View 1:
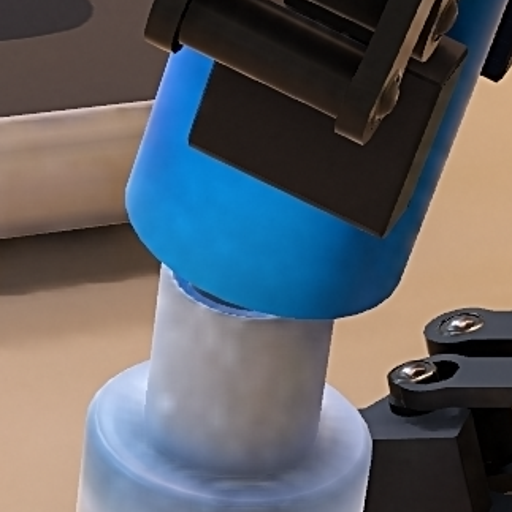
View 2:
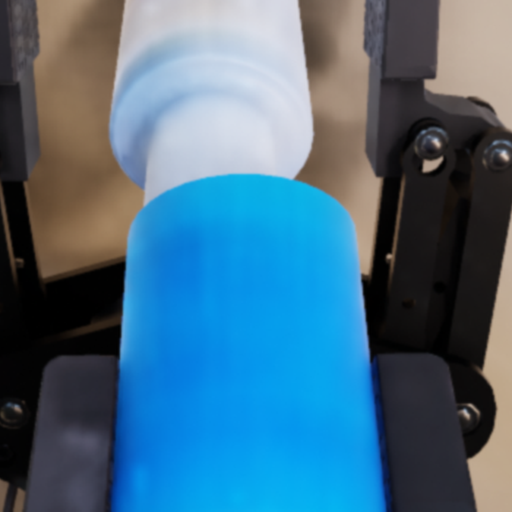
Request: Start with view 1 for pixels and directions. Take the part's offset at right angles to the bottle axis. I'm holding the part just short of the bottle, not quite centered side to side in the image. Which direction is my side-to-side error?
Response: Rightward.

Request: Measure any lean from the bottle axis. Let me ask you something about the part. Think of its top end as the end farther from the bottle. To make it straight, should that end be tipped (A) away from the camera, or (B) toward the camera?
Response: A

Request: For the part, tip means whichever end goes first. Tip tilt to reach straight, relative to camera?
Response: 3° toward the camera.

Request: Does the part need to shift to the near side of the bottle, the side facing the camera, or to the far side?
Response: near

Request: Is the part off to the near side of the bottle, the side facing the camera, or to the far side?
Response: far

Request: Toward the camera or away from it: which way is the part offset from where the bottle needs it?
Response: Away

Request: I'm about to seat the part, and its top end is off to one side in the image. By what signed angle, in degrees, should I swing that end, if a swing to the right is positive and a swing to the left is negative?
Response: -10°
